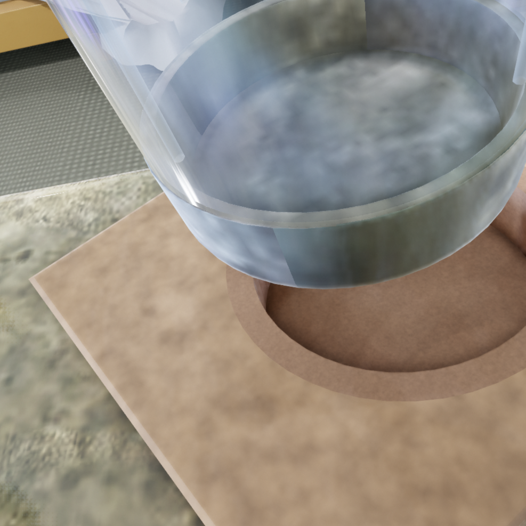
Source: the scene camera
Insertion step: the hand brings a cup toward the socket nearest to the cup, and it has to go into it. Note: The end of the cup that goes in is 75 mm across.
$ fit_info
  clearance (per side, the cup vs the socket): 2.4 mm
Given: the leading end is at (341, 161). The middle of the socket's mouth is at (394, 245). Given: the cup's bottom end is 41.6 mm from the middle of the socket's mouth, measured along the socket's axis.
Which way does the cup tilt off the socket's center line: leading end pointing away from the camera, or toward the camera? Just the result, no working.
Away
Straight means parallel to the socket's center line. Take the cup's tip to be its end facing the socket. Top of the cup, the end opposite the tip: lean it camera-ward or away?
Away
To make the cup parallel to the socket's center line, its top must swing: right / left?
Right
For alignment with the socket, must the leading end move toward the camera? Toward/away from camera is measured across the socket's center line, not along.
No
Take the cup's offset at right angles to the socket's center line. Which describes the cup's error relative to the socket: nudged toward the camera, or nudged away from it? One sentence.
It's nudged toward the camera.
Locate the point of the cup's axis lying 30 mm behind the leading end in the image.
(320, 33)
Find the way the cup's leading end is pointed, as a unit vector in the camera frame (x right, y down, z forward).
[0.23, 0.62, 0.75]
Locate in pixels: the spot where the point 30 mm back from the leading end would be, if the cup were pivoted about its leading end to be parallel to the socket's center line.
(325, 29)
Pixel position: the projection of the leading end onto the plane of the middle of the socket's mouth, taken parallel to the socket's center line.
(356, 284)
